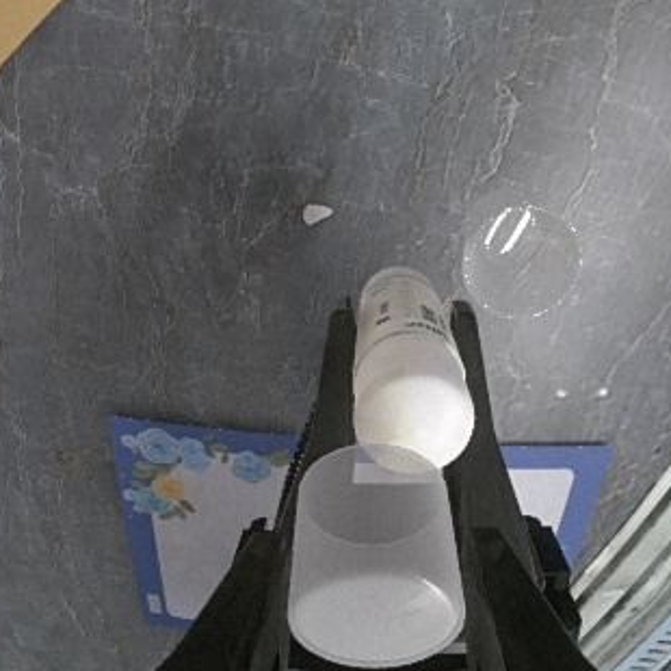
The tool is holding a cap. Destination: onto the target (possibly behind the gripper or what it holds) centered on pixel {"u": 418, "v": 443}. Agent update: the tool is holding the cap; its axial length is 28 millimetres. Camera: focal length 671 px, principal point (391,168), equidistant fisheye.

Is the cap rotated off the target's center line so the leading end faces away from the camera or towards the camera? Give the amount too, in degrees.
Towards, 2 deg

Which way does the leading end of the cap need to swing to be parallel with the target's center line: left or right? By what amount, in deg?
Right, 1 deg

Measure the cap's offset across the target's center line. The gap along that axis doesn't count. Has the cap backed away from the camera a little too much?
Yes

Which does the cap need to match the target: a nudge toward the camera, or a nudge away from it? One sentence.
It needs a nudge toward the camera.
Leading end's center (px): (372,498)
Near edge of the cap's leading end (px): (368,443)
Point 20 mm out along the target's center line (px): (425,515)
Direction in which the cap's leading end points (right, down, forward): [-0.04, -0.27, 0.96]
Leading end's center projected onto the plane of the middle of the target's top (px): (372,450)
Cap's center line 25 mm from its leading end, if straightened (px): (373,608)
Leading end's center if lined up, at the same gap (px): (423,490)
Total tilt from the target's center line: 2 deg
